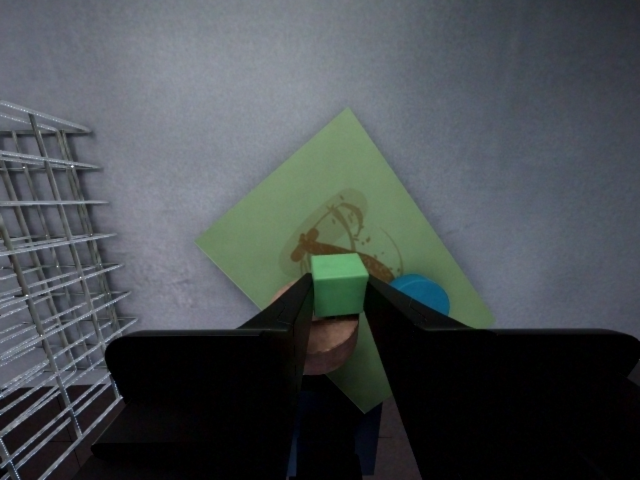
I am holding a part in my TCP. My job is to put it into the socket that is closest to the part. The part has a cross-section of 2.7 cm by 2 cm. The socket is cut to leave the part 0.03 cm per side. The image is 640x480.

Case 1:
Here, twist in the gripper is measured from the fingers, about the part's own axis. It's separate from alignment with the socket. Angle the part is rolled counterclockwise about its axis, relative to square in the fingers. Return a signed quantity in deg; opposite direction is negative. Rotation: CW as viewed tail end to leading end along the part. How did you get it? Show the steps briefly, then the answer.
Across its leading end, its midline runs from (312, 304) to (358, 300)
Square in the fingers, that would run from (312, 302) to (359, 301)
So it's rolled about 6° counterclockwise
Answer: 6

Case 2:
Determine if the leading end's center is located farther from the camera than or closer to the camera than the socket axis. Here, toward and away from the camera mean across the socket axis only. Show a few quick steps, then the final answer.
Leading end at (335, 302), socket at (312, 306)
Gap along the axis ≈ 8.3 mm
Pushed straight in, it lands at (336, 311)
Its miss has a component of 6.6 px closer to the camera
Scale that way ≈ 1.32 px/mm
Offset = 6.6 / 1.32 = 5.0 mm
Answer: Closer

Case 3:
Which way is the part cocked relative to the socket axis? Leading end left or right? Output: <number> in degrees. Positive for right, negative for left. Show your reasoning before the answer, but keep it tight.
Leading end at (335, 302)
20 mm back along its center line: (337, 274)
If it were straight, that would be at (335, 275)
The difference has a component of 2.1 px right
At about 1.88 px/mm, that's 2.1 / 1.88 = 1.1 mm
Its tail end leans asin(1.1 / 20) = 3° that way, so its leading end points left
Answer: -3

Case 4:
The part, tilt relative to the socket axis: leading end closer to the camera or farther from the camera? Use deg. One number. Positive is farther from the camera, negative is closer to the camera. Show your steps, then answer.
If it were straight, the part would be seen about 42° from end-on
It's seen about 43° from end-on
Its tail end leans 43 - 42 = 1° farther from the camera, so its leading end points closer to the camera
Answer: -1

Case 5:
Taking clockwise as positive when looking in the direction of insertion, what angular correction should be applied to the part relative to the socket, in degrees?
4°

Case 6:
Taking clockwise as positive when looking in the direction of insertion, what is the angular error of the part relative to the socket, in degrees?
-4°

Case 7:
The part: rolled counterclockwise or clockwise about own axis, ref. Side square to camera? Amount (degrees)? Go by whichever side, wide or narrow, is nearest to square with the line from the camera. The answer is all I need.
Counterclockwise, 13 degrees
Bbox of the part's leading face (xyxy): [311, 288, 363, 318]
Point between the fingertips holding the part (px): (333, 281)
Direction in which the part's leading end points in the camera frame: [0.00, 0.88, 0.48]
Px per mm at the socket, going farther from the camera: 1.3
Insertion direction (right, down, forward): [0.05, 0.86, 0.50]
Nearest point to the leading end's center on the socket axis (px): (311, 296)
